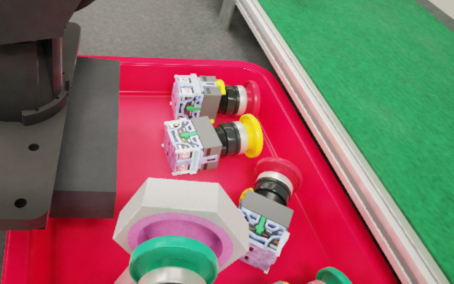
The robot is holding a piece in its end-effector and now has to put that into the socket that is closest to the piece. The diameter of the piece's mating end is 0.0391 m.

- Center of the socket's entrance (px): [179, 245]
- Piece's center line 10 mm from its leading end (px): [173, 277]
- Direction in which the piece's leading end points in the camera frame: [0.02, -0.62, 0.79]
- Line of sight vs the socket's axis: 58°
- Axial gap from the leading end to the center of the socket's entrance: 10.8 mm
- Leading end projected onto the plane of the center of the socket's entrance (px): [177, 235]
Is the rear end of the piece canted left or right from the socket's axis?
Right
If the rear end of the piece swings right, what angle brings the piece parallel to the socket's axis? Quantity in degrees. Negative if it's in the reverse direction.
-4
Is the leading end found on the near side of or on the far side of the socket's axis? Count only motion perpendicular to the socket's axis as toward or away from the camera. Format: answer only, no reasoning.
Near side
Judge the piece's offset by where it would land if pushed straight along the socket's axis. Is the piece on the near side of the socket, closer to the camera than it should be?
Yes
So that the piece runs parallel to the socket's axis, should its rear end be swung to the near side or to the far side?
Far side
